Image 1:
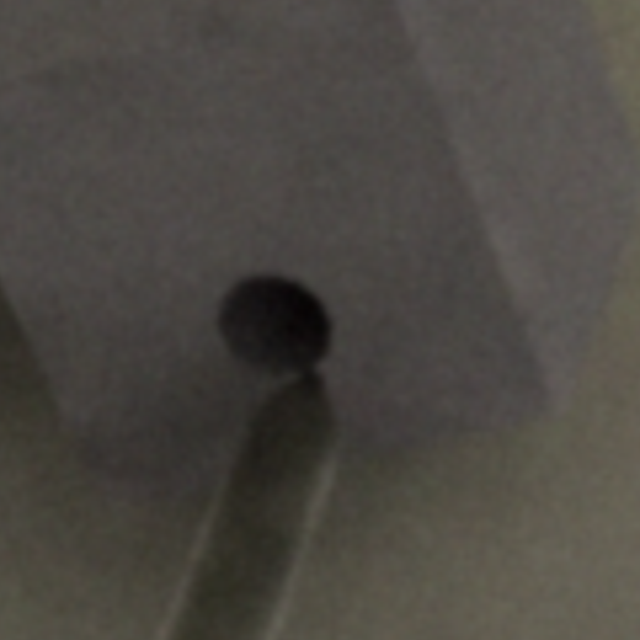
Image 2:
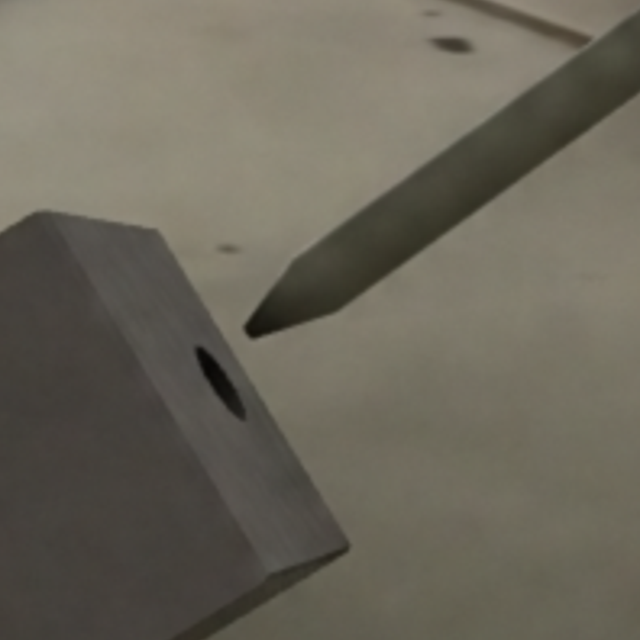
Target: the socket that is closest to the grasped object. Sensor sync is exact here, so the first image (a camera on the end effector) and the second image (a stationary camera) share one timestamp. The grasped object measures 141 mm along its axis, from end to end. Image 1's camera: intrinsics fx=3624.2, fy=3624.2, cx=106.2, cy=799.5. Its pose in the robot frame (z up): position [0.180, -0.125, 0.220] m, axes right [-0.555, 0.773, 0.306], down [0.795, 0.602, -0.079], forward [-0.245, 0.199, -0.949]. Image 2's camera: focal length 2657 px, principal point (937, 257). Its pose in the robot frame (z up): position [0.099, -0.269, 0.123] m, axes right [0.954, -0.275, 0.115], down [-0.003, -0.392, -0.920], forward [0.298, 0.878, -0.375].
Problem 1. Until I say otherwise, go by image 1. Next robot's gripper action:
Tilt the grasped object's tail end 2.3° left and 3.9° away from the camera, pivoting on its leading end. Move the grasped object 3 mm left. Then push it straight in.

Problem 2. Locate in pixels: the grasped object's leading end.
(313, 379)

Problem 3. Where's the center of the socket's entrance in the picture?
(274, 326)

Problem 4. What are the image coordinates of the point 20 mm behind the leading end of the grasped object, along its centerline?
(239, 579)

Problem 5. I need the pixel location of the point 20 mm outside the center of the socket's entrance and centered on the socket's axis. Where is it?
(173, 532)

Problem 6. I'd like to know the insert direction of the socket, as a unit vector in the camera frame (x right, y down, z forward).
[0.28, -0.61, 0.74]

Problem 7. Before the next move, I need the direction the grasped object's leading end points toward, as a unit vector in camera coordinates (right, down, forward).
[0.23, -0.58, 0.78]

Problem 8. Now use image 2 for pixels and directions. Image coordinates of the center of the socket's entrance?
(220, 383)

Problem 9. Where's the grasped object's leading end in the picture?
(247, 333)

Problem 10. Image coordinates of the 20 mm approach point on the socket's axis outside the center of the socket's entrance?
(464, 235)

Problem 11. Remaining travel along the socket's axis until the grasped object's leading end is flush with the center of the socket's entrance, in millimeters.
3 mm

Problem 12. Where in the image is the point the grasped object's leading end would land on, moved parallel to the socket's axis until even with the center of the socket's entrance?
(211, 355)

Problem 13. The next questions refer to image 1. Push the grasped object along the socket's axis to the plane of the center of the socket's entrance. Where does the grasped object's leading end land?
(326, 350)
